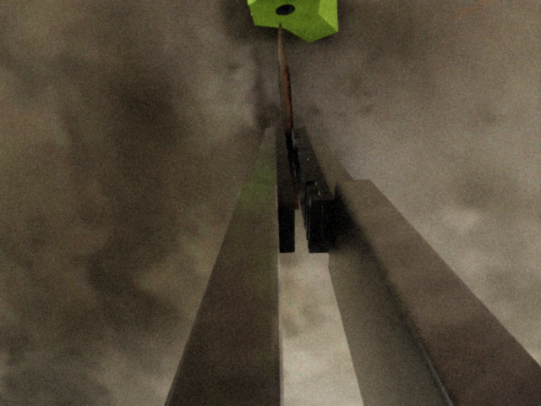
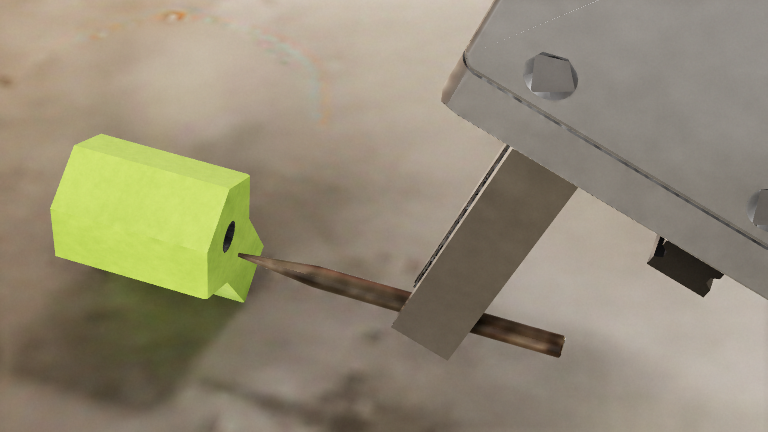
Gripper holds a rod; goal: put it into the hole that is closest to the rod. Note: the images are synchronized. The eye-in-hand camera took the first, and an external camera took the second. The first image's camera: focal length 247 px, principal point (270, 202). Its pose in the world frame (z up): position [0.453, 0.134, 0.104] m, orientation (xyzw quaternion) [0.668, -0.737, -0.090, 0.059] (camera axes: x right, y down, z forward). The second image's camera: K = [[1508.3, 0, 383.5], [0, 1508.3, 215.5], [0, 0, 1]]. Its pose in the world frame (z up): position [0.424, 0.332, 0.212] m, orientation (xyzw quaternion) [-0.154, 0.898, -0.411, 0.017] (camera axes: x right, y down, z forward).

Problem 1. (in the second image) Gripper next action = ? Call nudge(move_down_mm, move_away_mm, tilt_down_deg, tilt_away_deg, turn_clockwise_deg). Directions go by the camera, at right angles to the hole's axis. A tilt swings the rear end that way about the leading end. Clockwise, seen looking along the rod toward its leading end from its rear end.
nudge(-2.9, 0.0, 0, 1, 0)
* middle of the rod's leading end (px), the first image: (279, 23)
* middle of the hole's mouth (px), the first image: (285, 10)
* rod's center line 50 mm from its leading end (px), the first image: (290, 170)
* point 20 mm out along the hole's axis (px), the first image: (290, 75)
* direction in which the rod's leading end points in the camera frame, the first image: [-0.09, -0.98, -0.20]
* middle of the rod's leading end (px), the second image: (238, 254)
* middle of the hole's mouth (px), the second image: (229, 236)
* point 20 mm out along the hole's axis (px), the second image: (326, 264)
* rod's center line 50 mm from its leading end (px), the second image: (485, 325)
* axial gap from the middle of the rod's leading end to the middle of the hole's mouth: 2.8 mm
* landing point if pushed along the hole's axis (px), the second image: (224, 250)
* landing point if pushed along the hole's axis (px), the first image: (279, 14)
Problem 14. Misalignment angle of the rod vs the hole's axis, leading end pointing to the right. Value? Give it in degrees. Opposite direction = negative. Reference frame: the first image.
+1
